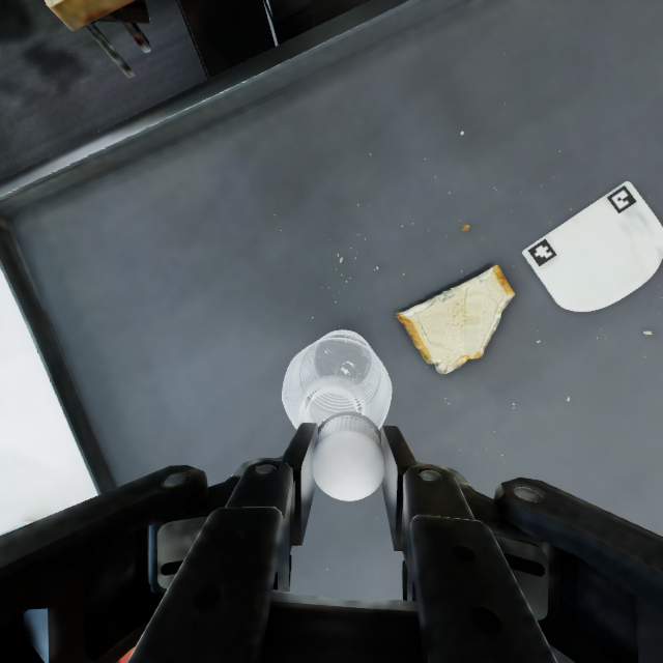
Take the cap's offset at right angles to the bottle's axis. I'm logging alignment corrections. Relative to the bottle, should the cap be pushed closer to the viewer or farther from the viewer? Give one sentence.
It should be pushed closer to the viewer.
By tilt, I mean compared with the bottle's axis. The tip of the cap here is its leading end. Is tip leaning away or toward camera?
toward
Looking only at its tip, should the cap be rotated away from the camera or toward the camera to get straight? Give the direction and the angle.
Away from the camera, 2°
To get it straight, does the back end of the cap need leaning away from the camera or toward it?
Toward the camera
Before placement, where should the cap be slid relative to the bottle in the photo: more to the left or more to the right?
It should be slid more to the left.
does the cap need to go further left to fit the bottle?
yes
